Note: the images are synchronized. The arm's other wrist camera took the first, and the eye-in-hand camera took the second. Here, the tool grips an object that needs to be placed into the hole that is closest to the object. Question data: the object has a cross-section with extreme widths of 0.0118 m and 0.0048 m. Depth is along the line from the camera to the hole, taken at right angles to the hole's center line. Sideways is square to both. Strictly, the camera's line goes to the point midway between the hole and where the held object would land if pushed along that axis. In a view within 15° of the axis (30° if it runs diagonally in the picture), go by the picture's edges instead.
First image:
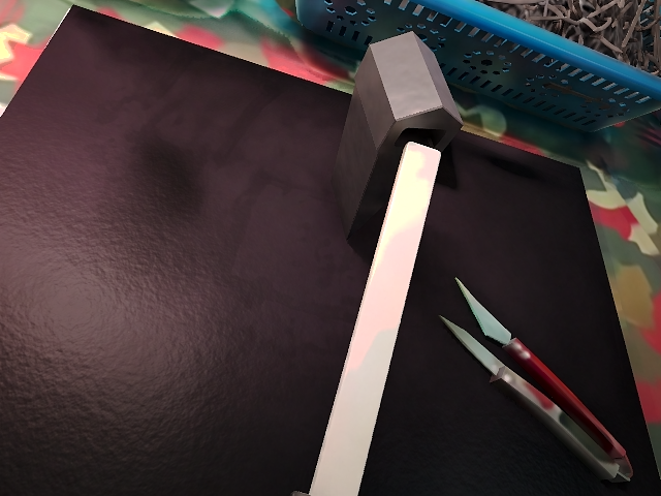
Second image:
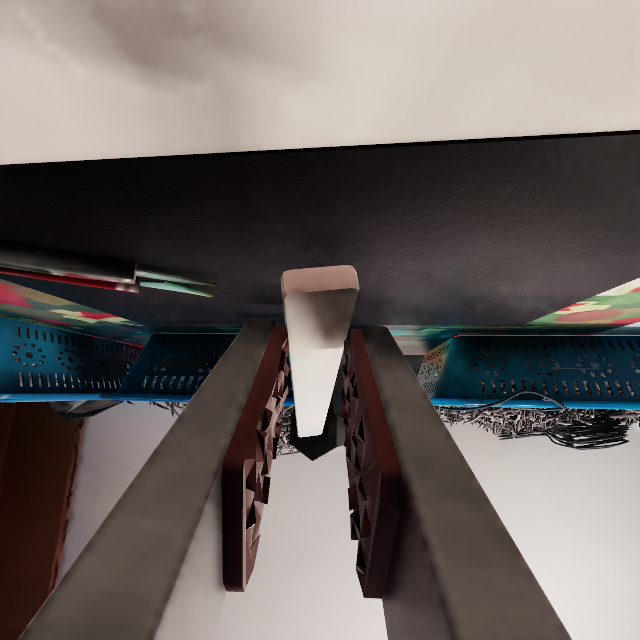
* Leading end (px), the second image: (309, 431)
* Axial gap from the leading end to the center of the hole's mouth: 4.3 mm
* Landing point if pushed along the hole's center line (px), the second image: (313, 430)
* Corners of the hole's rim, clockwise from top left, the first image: (404, 127), (448, 130), (434, 148), (392, 146)
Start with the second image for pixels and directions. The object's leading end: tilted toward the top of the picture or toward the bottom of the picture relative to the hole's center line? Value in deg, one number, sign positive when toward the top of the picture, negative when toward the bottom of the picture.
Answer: -9
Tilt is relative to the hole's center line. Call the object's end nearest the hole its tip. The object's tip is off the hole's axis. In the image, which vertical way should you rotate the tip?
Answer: Up
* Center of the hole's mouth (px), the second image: (312, 430)
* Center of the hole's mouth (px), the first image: (420, 138)
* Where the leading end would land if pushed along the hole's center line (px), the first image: (419, 138)
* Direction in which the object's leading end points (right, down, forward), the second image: [-0.04, 0.45, 0.89]
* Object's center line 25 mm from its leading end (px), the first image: (405, 216)
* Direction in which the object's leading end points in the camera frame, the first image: [0.28, -0.91, 0.31]
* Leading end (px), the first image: (423, 148)
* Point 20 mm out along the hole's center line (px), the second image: (294, 433)
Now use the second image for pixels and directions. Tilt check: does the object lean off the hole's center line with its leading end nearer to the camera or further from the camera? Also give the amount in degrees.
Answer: Further, 28°
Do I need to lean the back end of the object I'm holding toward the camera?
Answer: No.
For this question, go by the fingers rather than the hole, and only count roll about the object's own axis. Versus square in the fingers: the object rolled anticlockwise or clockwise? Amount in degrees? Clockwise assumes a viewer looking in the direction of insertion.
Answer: Anticlockwise, 10°
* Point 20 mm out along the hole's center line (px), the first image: (438, 189)
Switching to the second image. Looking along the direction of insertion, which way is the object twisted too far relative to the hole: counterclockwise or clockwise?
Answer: counterclockwise
